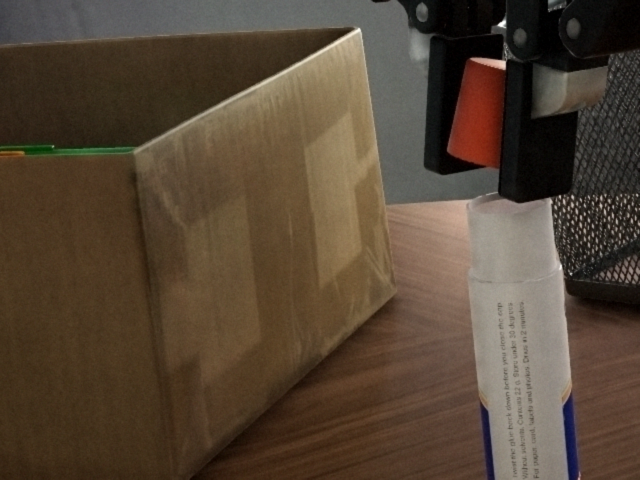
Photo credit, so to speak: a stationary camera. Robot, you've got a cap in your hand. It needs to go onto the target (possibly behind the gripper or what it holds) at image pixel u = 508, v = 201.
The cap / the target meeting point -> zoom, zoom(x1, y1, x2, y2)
zoom(400, 80, 610, 290)
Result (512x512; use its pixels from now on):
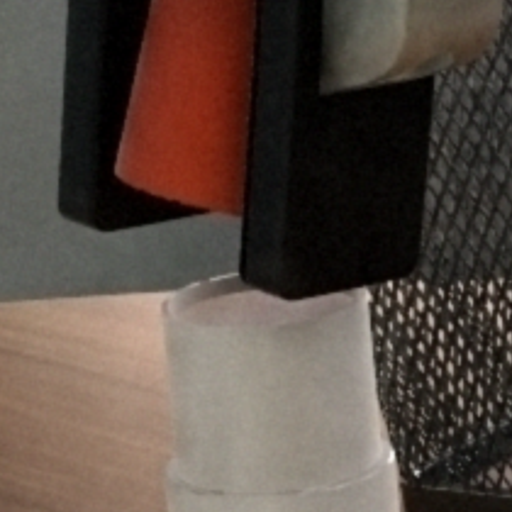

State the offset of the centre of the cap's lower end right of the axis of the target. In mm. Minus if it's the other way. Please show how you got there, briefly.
Bottom at (231, 197), target at (264, 297)
Gap along the axis ≈ 11.4 mm
Pushed straight on, it lands at (240, 296)
Its miss has a component of 23.2 px left
Scale that way ≈ 8.98 px/mm
Offset = 23.2 / 8.98 = 2.6 mm
=> -2.6

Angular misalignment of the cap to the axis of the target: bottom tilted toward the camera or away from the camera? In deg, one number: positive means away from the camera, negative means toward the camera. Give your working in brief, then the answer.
If it were straight, the cap would be seen about 76° from end-on
It's seen about 82° from end-on
Its top leans 82 - 76 = 6° away from the camera, so its bottom points toward the camera
=> -6
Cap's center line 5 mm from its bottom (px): (240, 154)
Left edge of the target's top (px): (160, 307)
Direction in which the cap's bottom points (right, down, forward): [-0.19, 0.96, 0.20]
